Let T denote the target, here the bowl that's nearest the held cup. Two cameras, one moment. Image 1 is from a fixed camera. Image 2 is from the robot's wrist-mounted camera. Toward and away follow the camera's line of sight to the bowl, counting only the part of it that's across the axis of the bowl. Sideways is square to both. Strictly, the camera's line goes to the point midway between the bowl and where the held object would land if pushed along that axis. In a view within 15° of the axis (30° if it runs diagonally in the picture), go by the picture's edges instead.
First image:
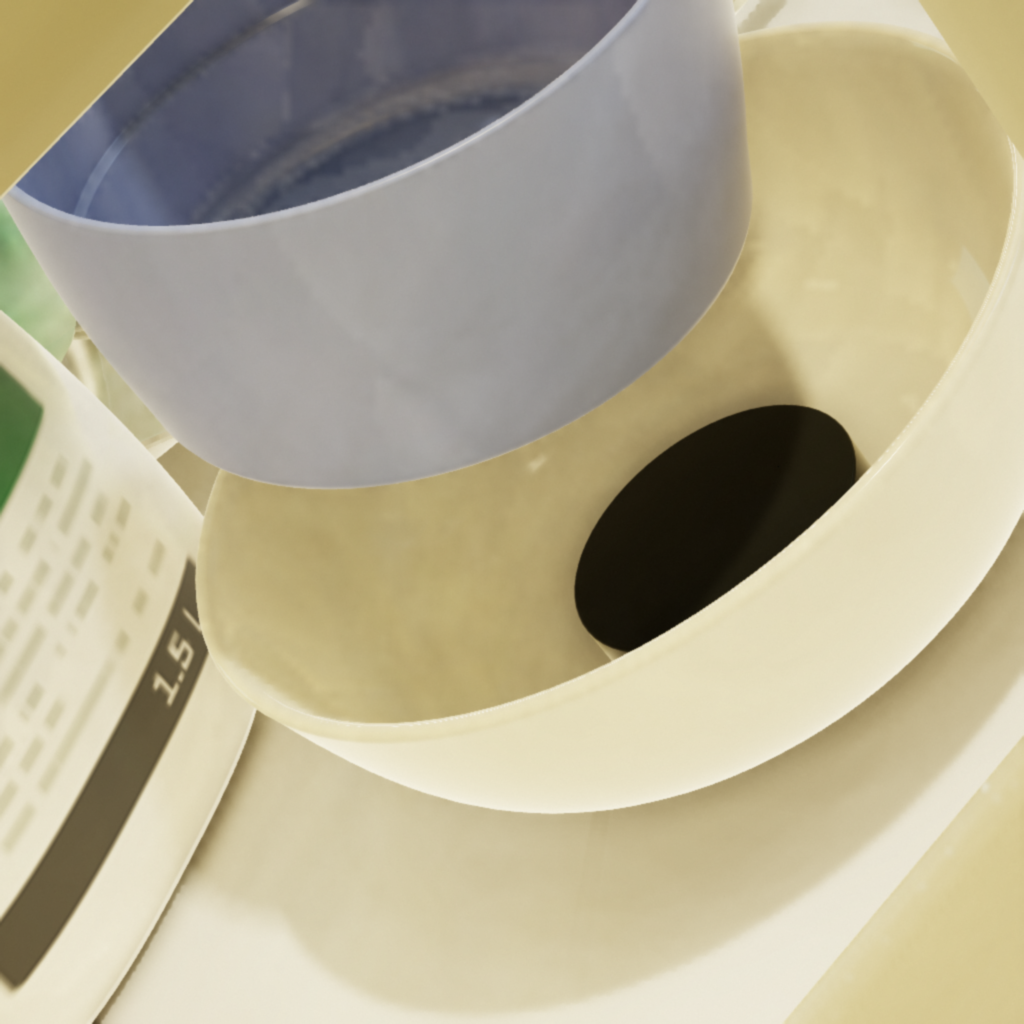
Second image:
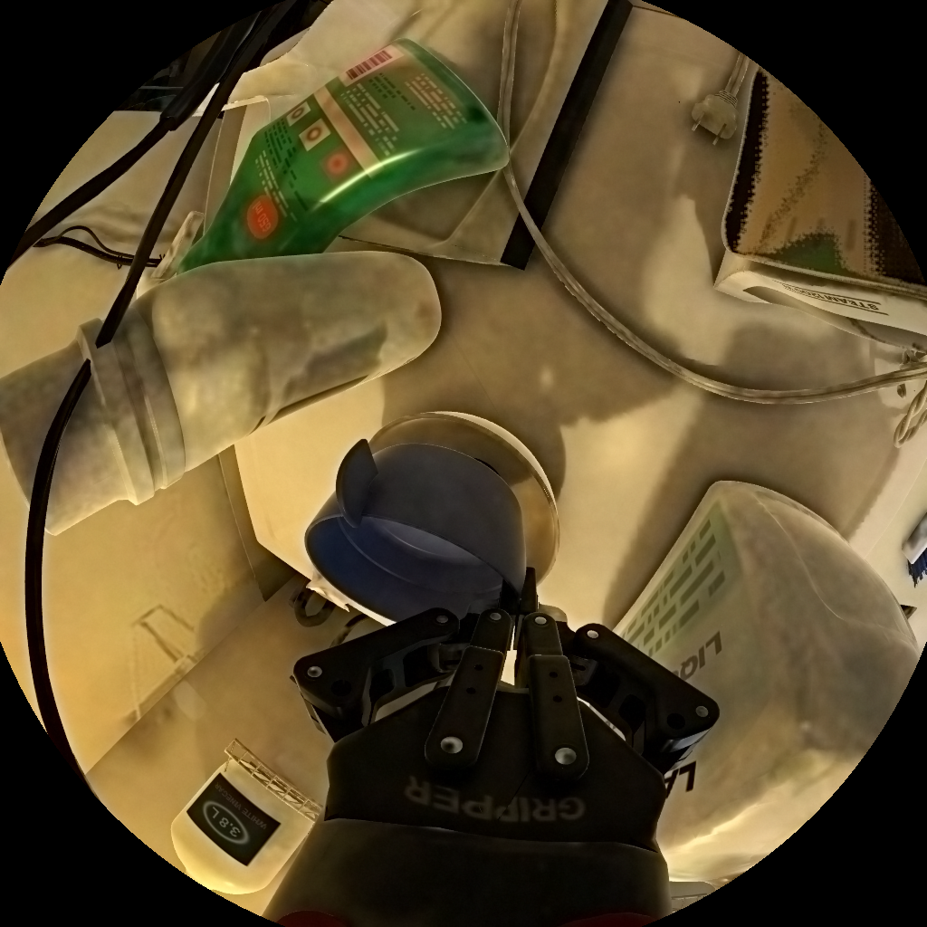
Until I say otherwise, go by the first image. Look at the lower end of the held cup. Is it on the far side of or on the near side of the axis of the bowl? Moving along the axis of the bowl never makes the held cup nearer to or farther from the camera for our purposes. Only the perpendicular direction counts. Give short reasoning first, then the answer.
The first image: leading end at (446, 277), bowl at (589, 360)
The second image: leading end at (436, 508), bowl at (448, 522)
Let g be the gap along the axis, d the offset away from the first image's camera, and s the offset to the right in the first image
s ≈ -8.7 mm
In the first image it looks 22.6 mm out along the axis: 0.86 g + 0.51 d + 0.01 s = 22.6
In the second image it looks -2.6 mm out along the axis: 0.71 g - 0.71 d - 0.04 s = -2.6
Solving: g = 15.0 mm, d = 19.2 mm
=> Far side
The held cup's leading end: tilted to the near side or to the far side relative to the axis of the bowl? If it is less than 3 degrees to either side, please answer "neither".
Far side
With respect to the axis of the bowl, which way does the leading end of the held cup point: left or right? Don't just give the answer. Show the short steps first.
Leading end at (446, 277)
30 mm back along its center line: (380, 115)
If it were straight, that would be at (330, 132)
The difference has a component of 50.5 px right
At about 7.03 px/mm, that's 50.5 / 7.03 = 7.2 mm
Its rear end leans asin(7.2 / 30) = 14° that way, so its leading end points left
=> Left
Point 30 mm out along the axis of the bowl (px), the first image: (475, 215)
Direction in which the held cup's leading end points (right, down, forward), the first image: [0.30, 0.72, 0.62]
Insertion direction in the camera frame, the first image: [0.55, 0.65, 0.53]
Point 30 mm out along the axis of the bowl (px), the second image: (425, 553)
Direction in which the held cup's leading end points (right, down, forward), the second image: [0.23, -0.64, 0.73]
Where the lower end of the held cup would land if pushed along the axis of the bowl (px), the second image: (448, 495)
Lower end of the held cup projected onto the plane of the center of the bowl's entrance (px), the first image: (502, 346)
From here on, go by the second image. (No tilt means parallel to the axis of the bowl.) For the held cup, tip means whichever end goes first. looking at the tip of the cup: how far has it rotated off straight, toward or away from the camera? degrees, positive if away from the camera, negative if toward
-6°
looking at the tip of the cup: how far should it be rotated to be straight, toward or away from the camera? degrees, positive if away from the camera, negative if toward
+6°
